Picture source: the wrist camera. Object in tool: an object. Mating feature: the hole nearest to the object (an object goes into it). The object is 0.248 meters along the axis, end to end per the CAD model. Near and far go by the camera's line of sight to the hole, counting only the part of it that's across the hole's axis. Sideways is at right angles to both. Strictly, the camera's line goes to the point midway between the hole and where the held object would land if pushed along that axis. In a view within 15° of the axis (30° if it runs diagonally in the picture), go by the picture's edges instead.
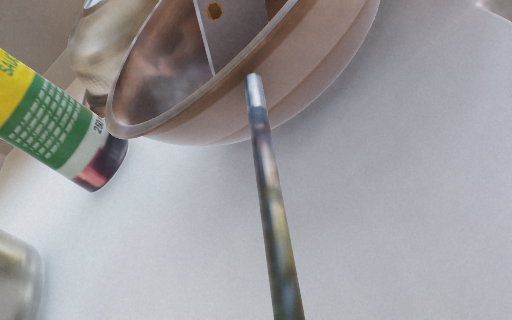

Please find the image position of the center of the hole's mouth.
(214, 11)
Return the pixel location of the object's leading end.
(252, 81)
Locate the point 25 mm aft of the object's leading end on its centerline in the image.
(257, 110)
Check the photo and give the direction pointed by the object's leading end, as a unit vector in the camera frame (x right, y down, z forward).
[-0.07, -0.55, 0.83]
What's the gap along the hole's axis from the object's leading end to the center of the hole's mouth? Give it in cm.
9.6 cm
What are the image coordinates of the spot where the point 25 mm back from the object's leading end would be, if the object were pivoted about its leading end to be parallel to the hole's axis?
(267, 107)
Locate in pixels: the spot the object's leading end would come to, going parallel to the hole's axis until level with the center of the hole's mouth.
(217, 17)
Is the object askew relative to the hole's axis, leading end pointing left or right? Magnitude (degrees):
8° right
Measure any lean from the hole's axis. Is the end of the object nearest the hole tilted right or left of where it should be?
right
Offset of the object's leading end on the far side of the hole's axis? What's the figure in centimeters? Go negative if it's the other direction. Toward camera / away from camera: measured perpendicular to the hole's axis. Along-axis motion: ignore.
+0.4
